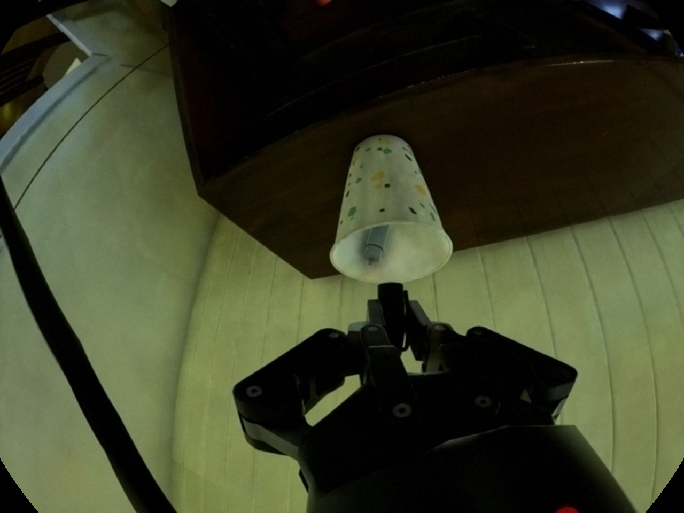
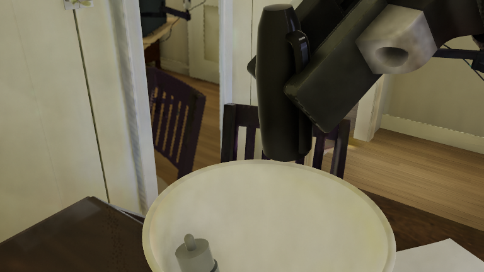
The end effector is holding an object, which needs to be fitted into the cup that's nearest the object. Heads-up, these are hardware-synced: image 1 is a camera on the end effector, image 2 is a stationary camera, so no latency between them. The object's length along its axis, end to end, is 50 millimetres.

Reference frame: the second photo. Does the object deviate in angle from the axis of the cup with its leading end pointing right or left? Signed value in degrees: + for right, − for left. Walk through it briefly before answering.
Leading end at (286, 147)
30 mm back along its center line: (281, 68)
If it were straight, that would be at (291, 65)
The difference has a component of 9.9 px left
At about 3.16 px/mm, that's 9.9 / 3.16 = 3.1 mm
Its tail end leans asin(3.1 / 30) = 6° that way, so its leading end points right
So: 6
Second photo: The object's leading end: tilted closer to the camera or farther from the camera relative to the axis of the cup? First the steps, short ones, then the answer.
If it were straight, the object would be seen about 62° from end-on
It's seen about 57° from end-on
Its tail end leans 62 - 57 = 5° closer to the camera, so its leading end points farther from the camera
So: farther
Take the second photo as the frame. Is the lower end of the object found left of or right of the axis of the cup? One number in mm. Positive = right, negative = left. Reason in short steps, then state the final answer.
Leading end at (286, 147), cup at (266, 218)
Gap along the axis ≈ 25.9 mm
Pushed straight in, it lands at (282, 207)
Its miss has a component of 15.8 px right
Scale that way ≈ 2.65 px/mm
Offset = 15.8 / 2.65 = 6.0 mm
So: 6.0
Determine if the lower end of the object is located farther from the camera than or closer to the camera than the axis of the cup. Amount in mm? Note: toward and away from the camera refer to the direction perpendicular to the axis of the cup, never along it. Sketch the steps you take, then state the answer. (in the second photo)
The second photo: leading end at (286, 147), cup at (266, 218)
The first photo: leading end at (390, 285), cup at (391, 258)
Let g be the gap along the axis, d the offset away from the second photo's camera, and s the offset to the right in the second photo
s ≈ 6.0 mm
In the second photo it looks 24.9 mm out along the axis: 0.79 g + 0.62 d - 0.02 s = 24.9
In the first photo it looks 18.0 mm out along the axis: 0.87 g - 0.33 d - 0.36 s = 18.0
Solving: g = 25.9 mm, d = 7.3 mm
So: farther, 7.3 mm
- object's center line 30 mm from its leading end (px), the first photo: (391, 331)
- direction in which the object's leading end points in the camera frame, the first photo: [0.02, -0.93, 0.37]
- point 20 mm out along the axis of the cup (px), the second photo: (268, 172)
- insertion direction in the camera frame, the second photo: [0.00, 0.90, 0.44]
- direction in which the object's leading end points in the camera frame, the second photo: [0.11, 0.85, 0.51]
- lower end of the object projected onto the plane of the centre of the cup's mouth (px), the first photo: (388, 251)
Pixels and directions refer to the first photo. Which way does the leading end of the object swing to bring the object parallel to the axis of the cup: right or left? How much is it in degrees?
0°
